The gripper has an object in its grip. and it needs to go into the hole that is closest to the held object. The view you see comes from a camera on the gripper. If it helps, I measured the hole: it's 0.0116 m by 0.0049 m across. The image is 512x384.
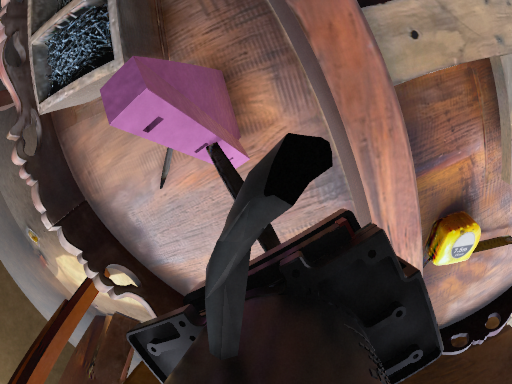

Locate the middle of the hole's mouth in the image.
(201, 147)
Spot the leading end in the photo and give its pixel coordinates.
(211, 145)
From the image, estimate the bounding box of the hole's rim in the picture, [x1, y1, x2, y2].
[193, 142, 209, 153]
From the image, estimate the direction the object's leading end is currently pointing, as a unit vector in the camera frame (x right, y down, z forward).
[-0.52, -0.84, 0.16]
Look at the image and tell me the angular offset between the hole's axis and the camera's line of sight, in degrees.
65°
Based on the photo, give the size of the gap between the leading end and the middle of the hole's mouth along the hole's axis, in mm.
1.3 mm
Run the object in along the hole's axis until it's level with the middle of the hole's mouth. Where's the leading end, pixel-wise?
(210, 143)
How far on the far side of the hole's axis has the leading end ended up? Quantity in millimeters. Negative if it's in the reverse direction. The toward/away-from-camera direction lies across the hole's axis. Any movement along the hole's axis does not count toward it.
1.9
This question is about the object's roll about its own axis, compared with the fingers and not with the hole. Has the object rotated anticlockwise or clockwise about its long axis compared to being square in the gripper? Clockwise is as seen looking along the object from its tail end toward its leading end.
clockwise
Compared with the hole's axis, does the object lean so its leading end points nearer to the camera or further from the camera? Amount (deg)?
0°
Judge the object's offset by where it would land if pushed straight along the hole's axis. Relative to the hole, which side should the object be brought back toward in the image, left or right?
Left
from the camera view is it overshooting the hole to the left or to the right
to the right
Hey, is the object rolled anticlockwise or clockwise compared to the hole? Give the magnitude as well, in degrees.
Can't tell exactly from this view: somewhere between 40° clockwise and 8° clockwise. I'd look again from closer, or from another side.
